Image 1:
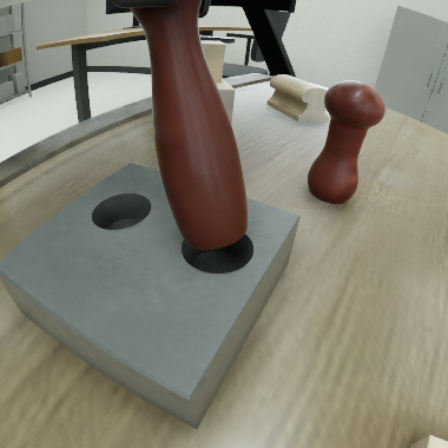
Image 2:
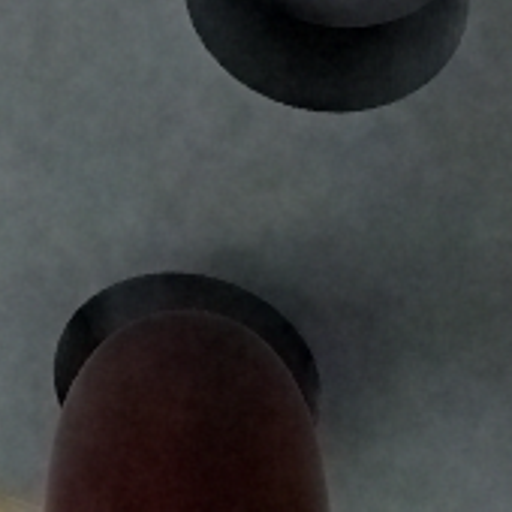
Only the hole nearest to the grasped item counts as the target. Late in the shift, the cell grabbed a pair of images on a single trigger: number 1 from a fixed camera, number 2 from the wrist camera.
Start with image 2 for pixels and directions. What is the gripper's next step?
Tilt the grasped item's back end 5° left and 18° to the far side, pivoting on its leading end. Shift the grasped item 0.5 mm to the far side. Then push it straight in.
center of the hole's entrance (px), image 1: (217, 247)
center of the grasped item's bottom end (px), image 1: (216, 234)
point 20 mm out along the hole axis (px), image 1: (220, 181)
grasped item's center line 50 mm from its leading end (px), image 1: (173, 34)
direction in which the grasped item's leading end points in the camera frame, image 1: [0.12, 0.78, 0.62]
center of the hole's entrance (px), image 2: (186, 385)
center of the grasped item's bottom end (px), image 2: (184, 419)
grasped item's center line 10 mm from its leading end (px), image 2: (185, 484)
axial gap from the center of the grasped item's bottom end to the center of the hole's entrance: 4.1 mm
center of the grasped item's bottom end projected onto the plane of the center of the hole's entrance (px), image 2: (191, 380)
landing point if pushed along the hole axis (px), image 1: (216, 245)
